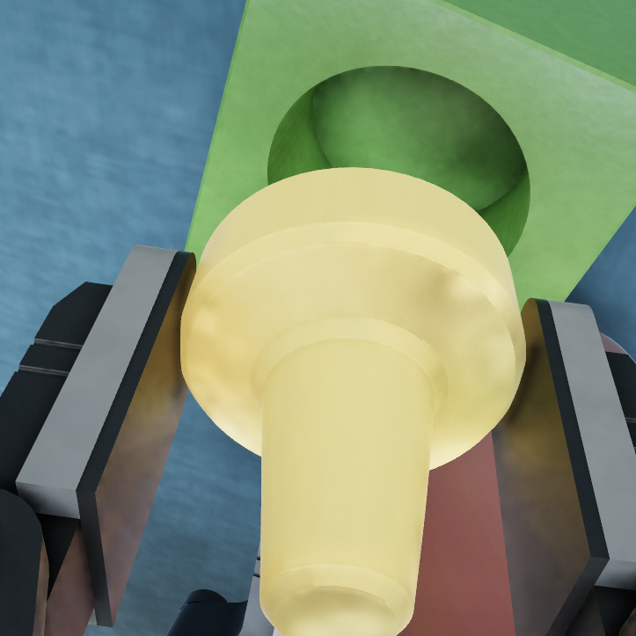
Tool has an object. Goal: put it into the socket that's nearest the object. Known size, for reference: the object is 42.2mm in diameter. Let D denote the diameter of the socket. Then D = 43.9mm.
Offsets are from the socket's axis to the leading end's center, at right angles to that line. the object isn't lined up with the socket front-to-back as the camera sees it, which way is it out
forward, toward the camera
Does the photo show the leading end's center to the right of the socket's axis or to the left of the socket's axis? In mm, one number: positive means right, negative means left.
0
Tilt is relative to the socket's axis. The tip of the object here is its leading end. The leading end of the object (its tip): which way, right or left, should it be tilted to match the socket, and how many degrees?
Right, 11.3°
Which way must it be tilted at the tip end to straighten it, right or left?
right
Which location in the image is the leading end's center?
(354, 302)
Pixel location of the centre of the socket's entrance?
(394, 194)
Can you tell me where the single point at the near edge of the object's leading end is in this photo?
(404, 171)
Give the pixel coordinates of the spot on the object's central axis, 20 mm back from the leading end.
(345, 416)
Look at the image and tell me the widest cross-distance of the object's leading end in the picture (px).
316
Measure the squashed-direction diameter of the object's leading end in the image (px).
241
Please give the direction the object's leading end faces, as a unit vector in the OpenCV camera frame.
[0.07, -0.65, 0.76]
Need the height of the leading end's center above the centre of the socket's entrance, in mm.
31
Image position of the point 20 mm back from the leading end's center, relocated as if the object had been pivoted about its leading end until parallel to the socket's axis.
(311, 410)
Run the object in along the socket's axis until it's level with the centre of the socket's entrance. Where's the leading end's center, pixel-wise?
(400, 186)
